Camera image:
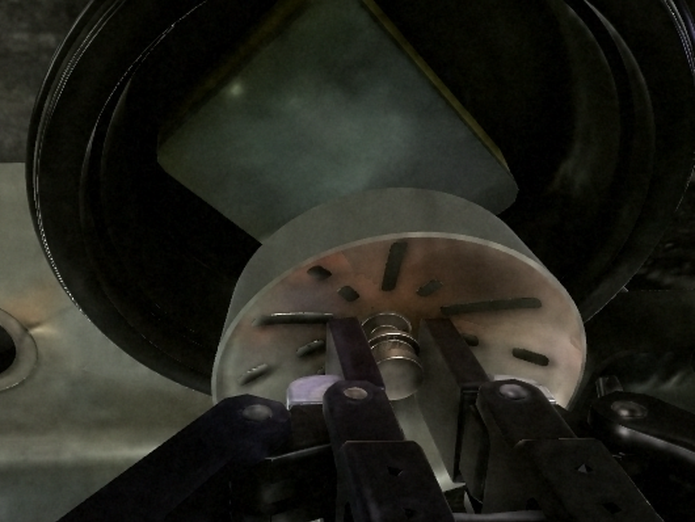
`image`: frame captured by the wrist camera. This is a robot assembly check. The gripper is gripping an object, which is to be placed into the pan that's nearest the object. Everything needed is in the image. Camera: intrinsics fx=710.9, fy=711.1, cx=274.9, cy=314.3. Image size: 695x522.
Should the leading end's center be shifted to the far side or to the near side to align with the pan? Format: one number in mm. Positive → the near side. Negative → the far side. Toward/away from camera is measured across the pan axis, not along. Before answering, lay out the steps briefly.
Leading end at x=381, y=323, pan at x=363, y=236
Gap along the axis ≈ 26.1 mm
Pushed straight in, it lands at x=367, y=253
Its miss has a component of 17.6 px to the far side
Scale that way ≈ 2.62 px/mm
Offset = 17.6 / 2.62 = 6.7 mm
So: 6.7

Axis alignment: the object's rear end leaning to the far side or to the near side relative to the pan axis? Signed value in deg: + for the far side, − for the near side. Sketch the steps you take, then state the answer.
If it were straight, the object would be seen about 50° from end-on
It's seen about 41° from end-on
Its rear end leans 50 - 41 = 9° to the near side, so its leading end points to the far side
So: -9

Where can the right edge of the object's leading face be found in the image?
x=538, y=291

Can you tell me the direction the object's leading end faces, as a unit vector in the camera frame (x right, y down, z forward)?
[-0.03, -0.63, 0.78]

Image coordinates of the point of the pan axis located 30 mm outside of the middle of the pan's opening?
x=380, y=318

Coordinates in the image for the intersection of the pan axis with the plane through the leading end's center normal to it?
x=378, y=306

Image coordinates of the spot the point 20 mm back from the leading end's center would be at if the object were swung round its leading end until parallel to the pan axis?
x=394, y=386

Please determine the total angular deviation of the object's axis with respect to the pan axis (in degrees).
9 degrees
